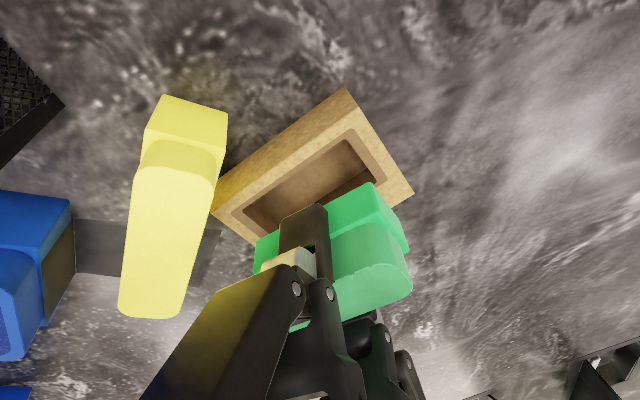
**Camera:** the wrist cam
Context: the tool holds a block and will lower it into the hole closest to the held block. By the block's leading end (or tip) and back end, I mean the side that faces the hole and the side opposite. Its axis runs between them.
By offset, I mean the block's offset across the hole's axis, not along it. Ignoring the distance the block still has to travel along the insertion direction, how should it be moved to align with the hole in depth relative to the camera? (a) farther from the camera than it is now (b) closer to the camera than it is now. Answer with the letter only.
b

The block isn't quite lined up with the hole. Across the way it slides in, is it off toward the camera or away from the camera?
away

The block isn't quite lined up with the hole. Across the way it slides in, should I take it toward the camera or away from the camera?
toward

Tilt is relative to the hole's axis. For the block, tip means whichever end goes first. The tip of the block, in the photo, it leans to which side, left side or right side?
right

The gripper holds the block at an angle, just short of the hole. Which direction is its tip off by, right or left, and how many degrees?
Right, 7 degrees

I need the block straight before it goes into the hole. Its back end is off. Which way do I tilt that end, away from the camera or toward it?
Toward the camera.

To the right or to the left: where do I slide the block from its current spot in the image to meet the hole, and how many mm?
To the left, 3.3 mm

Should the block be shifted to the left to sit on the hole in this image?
Yes

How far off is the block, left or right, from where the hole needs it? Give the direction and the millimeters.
3.3 mm right
